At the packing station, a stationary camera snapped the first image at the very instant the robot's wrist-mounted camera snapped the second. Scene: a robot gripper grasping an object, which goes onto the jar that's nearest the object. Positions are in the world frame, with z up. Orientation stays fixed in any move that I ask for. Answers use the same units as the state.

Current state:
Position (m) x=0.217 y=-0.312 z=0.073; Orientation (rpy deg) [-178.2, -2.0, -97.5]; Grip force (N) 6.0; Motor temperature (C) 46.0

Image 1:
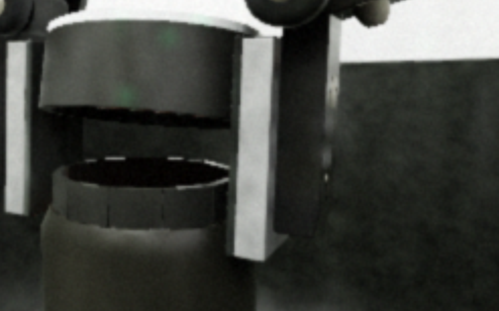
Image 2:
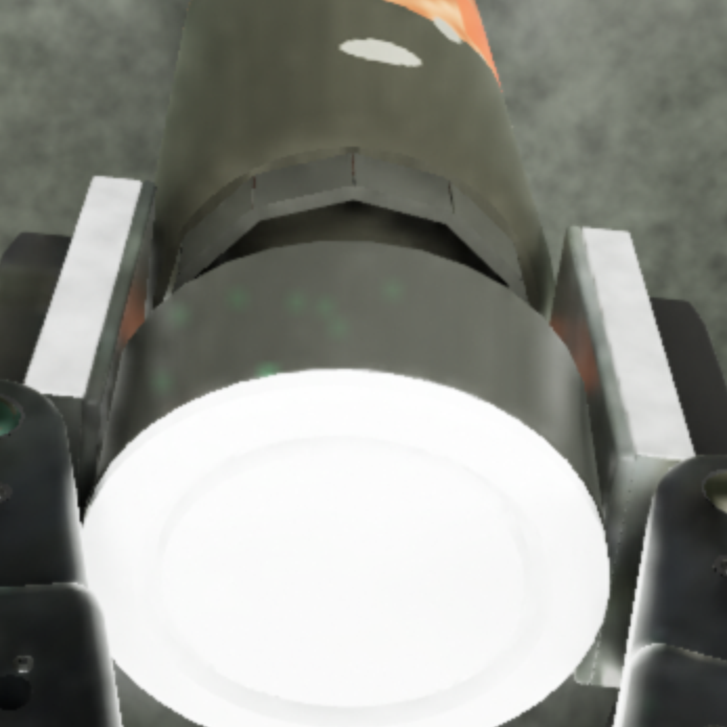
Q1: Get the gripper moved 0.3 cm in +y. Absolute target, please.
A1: x=0.217 y=-0.309 z=0.073
